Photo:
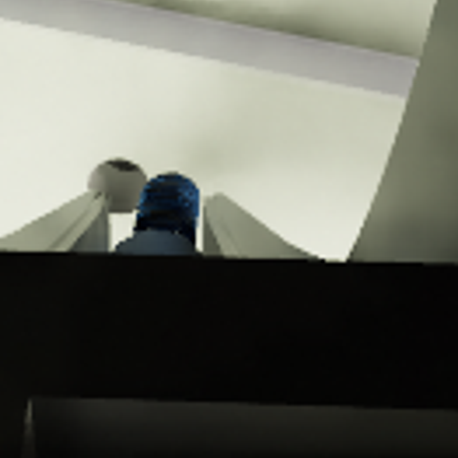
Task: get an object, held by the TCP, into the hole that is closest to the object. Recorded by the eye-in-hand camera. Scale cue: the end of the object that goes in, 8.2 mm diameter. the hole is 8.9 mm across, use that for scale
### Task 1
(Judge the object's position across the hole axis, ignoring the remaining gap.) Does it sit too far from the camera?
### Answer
No.

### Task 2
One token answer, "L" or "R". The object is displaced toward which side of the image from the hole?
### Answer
R

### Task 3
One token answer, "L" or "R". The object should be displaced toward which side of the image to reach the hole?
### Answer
L

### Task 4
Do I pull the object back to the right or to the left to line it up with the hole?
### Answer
left
